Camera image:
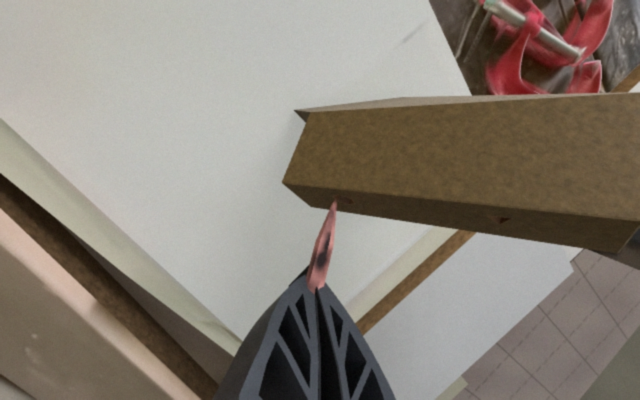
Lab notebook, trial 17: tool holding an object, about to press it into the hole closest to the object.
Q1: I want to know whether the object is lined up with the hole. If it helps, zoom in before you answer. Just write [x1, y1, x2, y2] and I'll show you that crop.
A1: [280, 170, 380, 270]
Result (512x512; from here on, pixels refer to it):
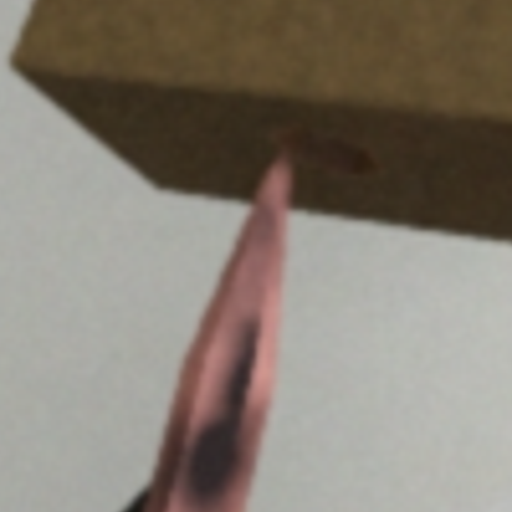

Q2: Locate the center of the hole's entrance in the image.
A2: (327, 152)

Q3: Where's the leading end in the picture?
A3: (286, 143)

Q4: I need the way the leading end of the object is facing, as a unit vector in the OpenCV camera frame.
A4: [0.24, -0.88, 0.41]

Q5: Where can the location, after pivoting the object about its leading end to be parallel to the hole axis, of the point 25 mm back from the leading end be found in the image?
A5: (184, 435)

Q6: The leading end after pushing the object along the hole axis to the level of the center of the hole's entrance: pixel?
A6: (293, 123)

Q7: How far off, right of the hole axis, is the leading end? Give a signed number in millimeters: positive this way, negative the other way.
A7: -3

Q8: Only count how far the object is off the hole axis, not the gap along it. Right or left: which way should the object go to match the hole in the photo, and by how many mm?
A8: Right, 3 mm

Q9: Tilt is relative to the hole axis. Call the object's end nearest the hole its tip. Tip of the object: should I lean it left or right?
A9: Right.

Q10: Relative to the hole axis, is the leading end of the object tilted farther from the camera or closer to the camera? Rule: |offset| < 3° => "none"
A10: Farther

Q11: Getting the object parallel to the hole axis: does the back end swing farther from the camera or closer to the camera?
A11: Farther

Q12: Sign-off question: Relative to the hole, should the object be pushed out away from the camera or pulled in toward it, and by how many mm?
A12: Out away from the camera, 4 mm
